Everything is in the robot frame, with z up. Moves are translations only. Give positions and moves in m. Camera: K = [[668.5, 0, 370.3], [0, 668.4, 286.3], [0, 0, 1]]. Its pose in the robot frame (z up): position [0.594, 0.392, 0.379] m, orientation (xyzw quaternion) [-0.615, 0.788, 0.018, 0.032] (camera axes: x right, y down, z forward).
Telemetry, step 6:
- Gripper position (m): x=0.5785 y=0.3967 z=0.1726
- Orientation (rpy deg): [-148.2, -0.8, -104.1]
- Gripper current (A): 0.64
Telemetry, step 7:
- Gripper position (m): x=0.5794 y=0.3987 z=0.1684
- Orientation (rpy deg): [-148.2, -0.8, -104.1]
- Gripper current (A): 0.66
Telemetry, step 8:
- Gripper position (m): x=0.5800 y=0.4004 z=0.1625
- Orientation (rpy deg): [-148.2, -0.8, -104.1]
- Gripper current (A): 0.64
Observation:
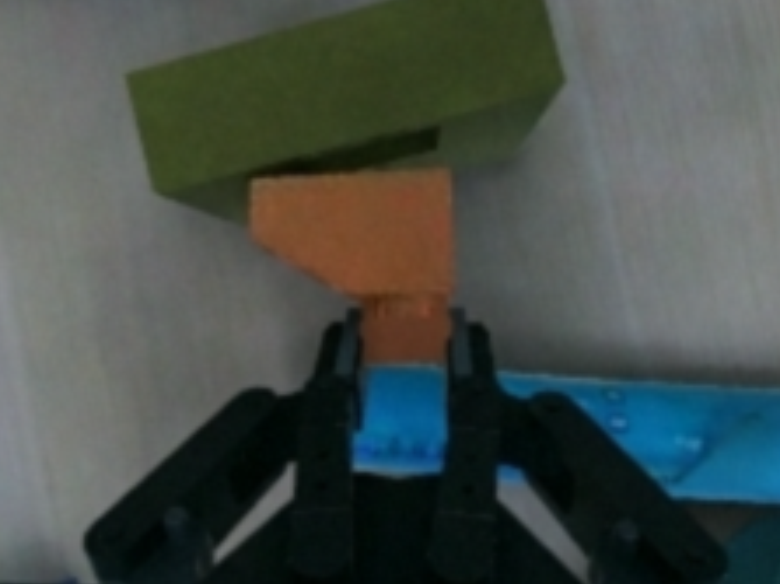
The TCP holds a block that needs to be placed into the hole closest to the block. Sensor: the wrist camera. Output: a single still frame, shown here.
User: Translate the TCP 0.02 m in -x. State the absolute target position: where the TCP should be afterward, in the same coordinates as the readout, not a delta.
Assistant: x=0.5600 y=0.4004 z=0.1625

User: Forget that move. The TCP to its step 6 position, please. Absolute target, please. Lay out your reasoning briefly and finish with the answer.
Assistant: Now at x=0.5800 y=0.4004 z=0.1625
Move by x=-0.0015 y=-0.0037 z=0.0101
x: 0.5800 - 0.0015 = 0.5785
y: 0.4004 - 0.0037 = 0.3967
z: 0.1625 + 0.0101 = 0.1726
Answer: x=0.5785 y=0.3967 z=0.1726
